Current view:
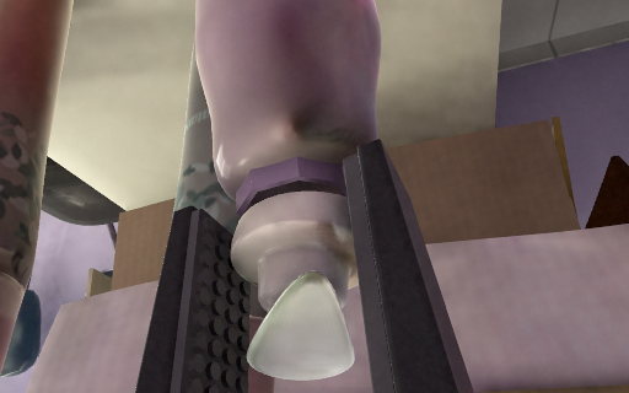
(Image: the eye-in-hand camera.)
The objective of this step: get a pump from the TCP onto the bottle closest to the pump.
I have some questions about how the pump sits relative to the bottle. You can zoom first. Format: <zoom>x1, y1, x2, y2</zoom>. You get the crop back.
<zoom>90, 53, 430, 393</zoom>
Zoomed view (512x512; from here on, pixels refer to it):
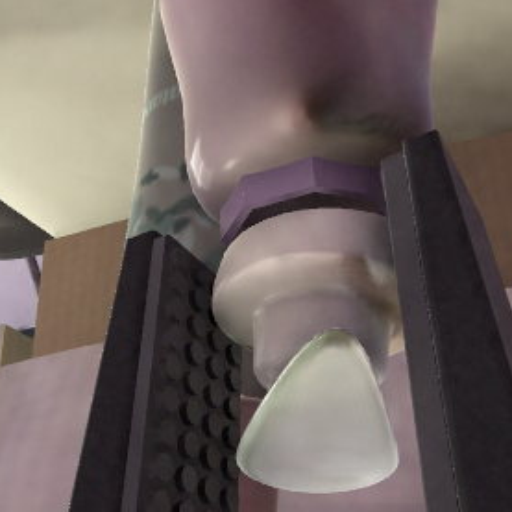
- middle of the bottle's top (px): x=313, y=235
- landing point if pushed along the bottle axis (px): x=327, y=240
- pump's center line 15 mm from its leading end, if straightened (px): x=340, y=372

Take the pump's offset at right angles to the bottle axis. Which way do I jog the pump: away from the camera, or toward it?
toward

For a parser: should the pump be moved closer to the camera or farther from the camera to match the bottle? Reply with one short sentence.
It should be moved closer to the camera.
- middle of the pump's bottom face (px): x=330, y=271

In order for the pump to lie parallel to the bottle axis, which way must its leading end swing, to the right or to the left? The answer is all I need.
left
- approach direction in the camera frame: [-0.09, -0.87, 0.48]
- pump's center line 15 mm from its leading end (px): x=329, y=366

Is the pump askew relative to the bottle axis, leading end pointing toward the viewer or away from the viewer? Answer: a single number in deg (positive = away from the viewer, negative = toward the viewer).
+10

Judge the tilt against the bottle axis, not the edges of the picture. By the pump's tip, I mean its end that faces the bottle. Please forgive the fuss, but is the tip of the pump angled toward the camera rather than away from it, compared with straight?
No
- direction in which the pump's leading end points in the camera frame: [0.00, -0.78, 0.63]
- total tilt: 11°
